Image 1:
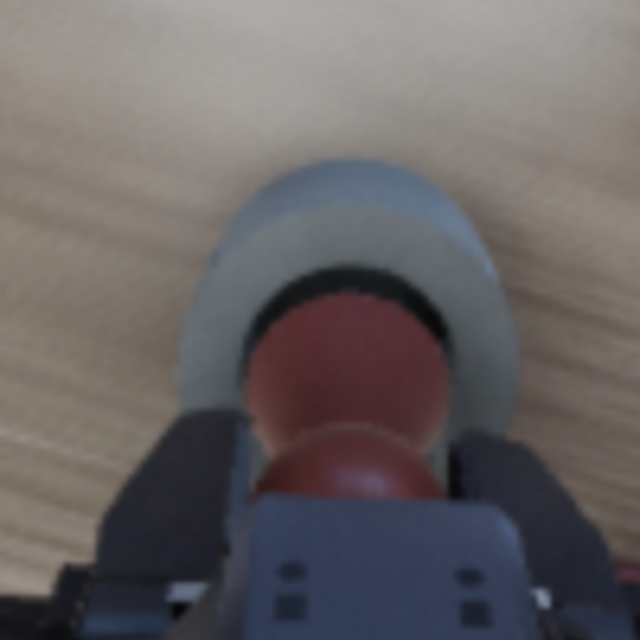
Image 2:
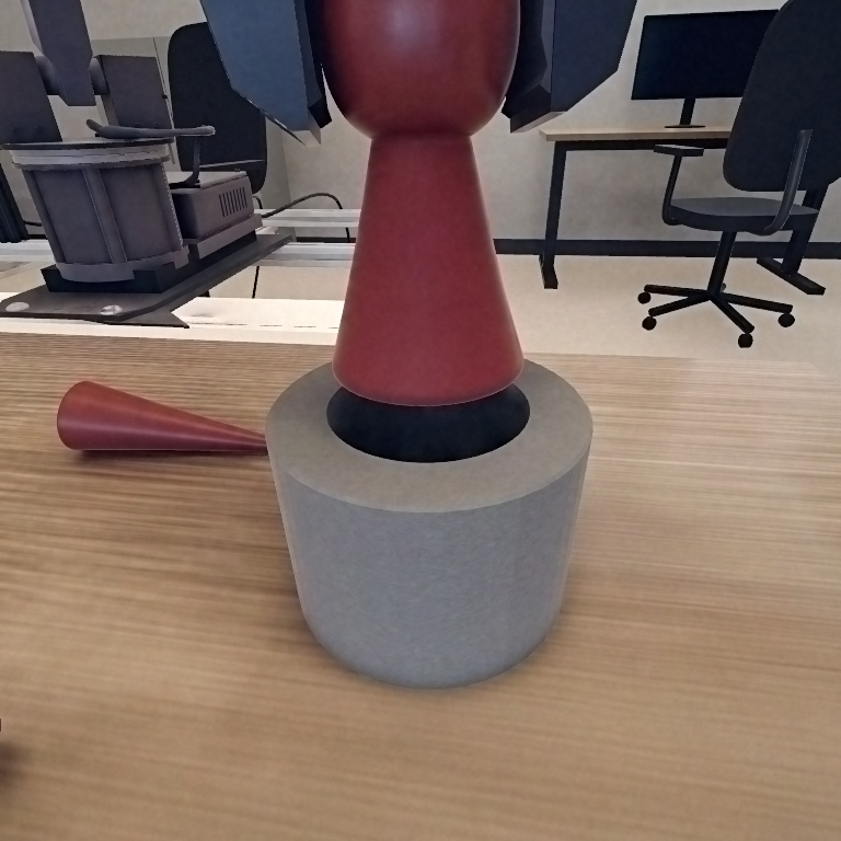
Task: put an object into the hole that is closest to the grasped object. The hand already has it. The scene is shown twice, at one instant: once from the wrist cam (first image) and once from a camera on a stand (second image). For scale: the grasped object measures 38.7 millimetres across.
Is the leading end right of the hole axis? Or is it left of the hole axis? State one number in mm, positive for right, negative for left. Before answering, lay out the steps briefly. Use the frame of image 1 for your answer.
Leading end at (348,386), hole at (348,372)
Gap along the axis ≈ 8.1 mm
Pushed straight in, it lands at (348,371)
Its miss has a component of 0.3 px left
Scale that way ≈ 5.06 px/mm
Offset = 0.3 / 5.06 = 0.1 mm
Answer: -0.1
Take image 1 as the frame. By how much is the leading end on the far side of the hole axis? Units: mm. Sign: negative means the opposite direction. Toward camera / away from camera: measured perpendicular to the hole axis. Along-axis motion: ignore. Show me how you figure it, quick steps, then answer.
Image 1: leading end at (348,386), hole at (348,372)
Image 2: leading end at (427,369), hole at (427,403)
Let g be the gap along the axis, d the offset away from image 1's camera, and s the offset to the right in image 1
s ≈ -0.1 mm
In image 1 it looks 2.7 mm out along the axis: 0.34 g + 0.94 d = 2.7
In image 2 it looks 7.1 mm out along the axis: 0.87 g + 0.48 d - 0.07 s = 7.1
Solving: g = 8.2 mm, d = -0.1 mm
Answer: -0.1
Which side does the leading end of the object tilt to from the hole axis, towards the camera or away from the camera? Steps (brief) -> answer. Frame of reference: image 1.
Leading end at (348,386)
30 mm back along its center line: (346,462)
If it were straight, that would be at (347,451)
The difference has a component of 11.2 px away from the camera
At about 5.77 px/mm, that's 11.2 / 5.77 = 1.9 mm
Its tail end leans asin(1.9 / 30) = 4° that way, so its leading end points towards the camera
Answer: towards
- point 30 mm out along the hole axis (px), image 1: (347,432)
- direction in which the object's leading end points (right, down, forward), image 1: [-0.02, -0.16, 0.99]
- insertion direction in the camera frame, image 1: [-0.02, -0.10, 0.99]
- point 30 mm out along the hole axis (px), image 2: (425,262)
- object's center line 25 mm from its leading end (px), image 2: (424,243)
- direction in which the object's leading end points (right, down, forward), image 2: [0.03, 0.89, 0.46]
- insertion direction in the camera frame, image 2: [0.02, 0.86, 0.52]
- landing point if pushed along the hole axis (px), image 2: (428,404)
